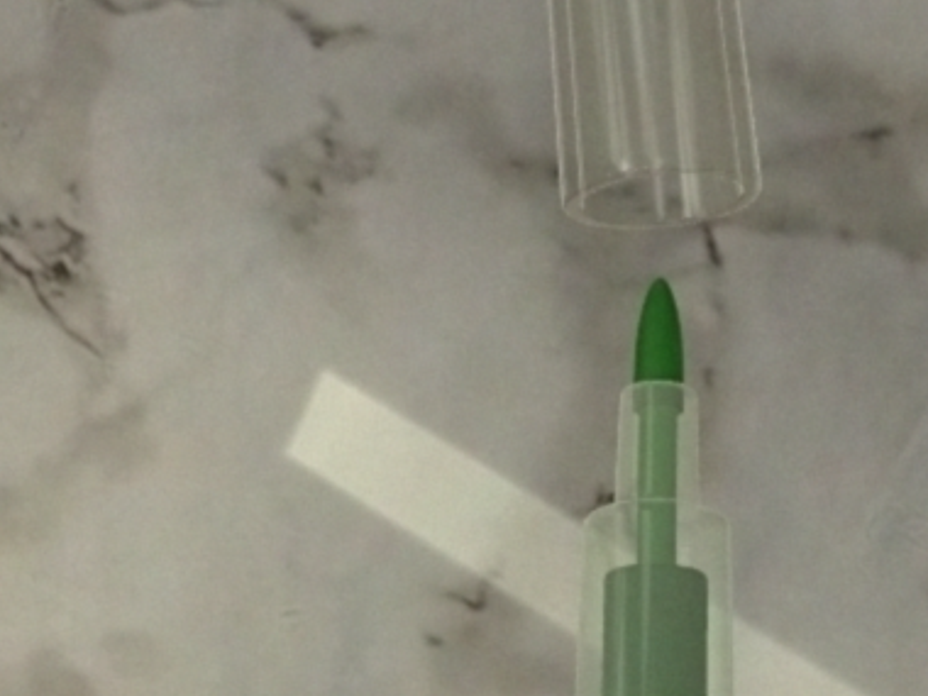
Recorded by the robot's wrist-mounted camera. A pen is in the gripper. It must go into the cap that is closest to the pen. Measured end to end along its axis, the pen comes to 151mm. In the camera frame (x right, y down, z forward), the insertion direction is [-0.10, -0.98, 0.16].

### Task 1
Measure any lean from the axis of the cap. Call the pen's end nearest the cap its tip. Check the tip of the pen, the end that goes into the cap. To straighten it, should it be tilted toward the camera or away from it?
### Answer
Toward the camera

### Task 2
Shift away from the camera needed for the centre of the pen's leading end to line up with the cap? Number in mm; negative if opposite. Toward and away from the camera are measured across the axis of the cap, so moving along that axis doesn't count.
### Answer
0

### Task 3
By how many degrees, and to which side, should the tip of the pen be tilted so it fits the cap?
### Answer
6° to the left

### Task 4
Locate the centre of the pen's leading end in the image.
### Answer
[660, 277]

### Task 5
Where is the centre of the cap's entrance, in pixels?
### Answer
[662, 199]

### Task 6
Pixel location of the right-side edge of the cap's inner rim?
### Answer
[743, 191]

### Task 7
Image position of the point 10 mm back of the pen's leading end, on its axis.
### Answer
[657, 461]

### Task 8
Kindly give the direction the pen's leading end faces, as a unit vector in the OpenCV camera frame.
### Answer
[0.01, -0.96, 0.28]

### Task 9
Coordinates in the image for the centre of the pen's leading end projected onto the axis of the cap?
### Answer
[669, 276]

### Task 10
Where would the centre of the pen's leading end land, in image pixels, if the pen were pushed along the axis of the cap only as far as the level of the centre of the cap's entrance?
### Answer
[652, 200]

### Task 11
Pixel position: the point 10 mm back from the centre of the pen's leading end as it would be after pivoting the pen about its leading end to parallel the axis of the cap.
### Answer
[679, 465]
